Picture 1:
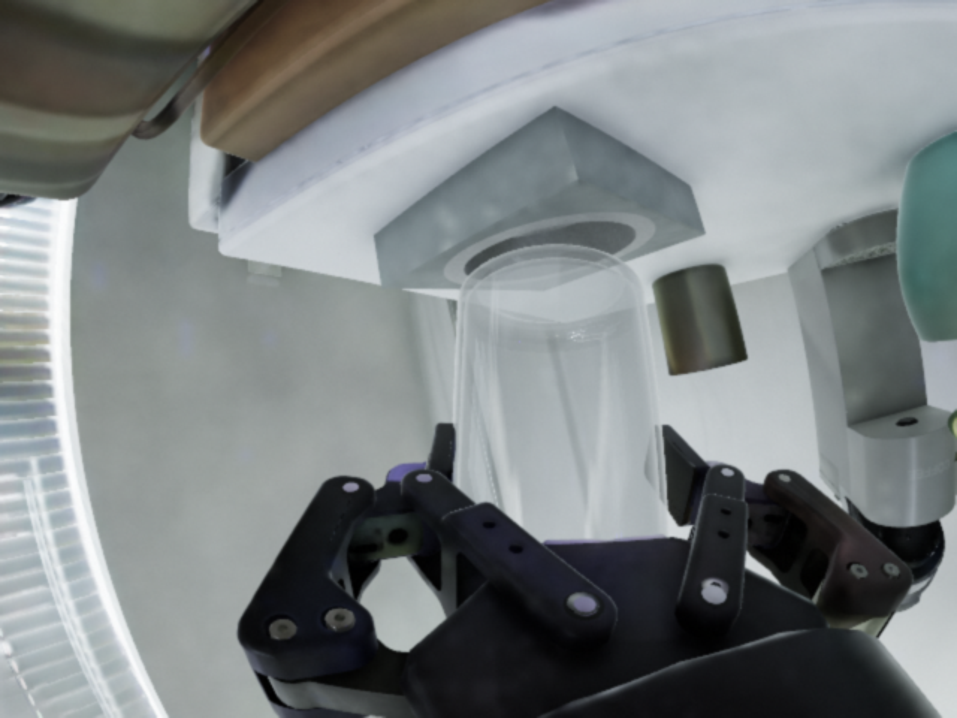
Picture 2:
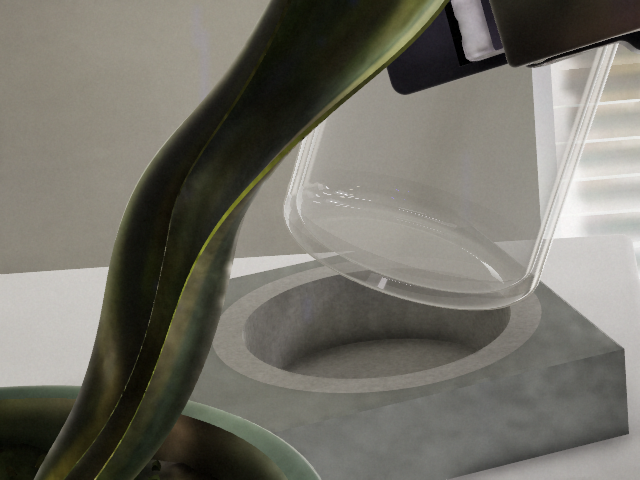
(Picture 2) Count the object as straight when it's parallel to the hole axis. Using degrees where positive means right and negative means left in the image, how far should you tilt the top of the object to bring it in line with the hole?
-21°
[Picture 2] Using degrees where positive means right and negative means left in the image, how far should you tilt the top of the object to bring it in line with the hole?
-21°
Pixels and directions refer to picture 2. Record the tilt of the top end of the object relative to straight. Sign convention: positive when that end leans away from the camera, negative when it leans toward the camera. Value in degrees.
2°
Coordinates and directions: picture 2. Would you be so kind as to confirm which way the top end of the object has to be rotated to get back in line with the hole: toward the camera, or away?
Toward
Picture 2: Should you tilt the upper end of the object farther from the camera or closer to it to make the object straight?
closer
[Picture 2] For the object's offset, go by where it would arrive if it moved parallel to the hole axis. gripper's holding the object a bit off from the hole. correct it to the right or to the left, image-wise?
to the left
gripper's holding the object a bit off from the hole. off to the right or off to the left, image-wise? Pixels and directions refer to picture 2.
to the right
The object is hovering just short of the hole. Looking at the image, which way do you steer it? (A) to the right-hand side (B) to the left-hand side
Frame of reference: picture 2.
B
